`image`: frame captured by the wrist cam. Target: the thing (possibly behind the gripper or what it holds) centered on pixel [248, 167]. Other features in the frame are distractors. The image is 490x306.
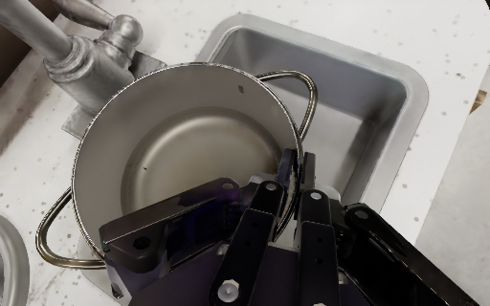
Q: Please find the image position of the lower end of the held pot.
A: [207, 187]

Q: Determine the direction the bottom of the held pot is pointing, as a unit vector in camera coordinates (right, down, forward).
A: [0.10, 0.35, 0.93]

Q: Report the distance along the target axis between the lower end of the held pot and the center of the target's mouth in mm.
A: 4 mm

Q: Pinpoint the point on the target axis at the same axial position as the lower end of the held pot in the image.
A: [247, 166]

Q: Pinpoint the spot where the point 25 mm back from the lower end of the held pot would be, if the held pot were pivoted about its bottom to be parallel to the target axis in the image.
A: [196, 179]

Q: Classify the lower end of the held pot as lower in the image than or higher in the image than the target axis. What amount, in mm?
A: 15 mm lower

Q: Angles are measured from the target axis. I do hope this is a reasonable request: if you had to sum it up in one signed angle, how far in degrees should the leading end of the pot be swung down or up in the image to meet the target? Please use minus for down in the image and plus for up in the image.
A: +2°

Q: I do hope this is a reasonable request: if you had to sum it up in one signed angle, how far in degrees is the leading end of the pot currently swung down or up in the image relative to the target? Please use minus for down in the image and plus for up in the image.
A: -2°

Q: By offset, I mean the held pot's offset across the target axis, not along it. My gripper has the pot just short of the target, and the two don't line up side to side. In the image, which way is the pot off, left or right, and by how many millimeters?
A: Left, 30 mm

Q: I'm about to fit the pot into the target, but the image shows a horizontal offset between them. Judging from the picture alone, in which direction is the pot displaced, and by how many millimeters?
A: Left, 30 mm.

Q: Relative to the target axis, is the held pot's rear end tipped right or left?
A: Right

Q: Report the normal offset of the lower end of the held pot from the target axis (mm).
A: 33
